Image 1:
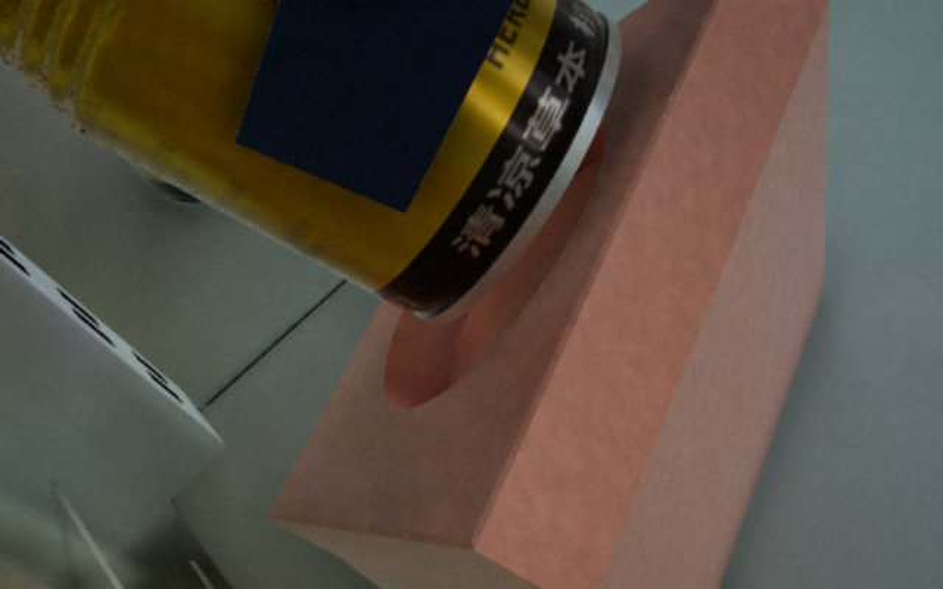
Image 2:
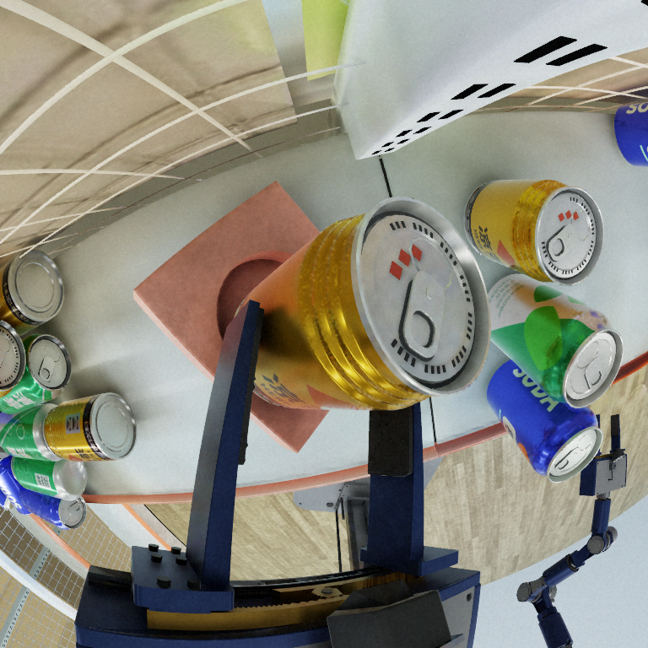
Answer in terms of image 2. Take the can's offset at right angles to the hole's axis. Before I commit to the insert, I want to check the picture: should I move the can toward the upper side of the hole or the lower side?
Move it toward the upper side in the picture.
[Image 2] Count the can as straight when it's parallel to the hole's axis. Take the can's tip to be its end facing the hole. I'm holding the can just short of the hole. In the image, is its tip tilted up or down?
Down
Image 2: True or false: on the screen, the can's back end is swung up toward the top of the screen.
True
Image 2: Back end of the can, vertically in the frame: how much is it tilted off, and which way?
4°, up
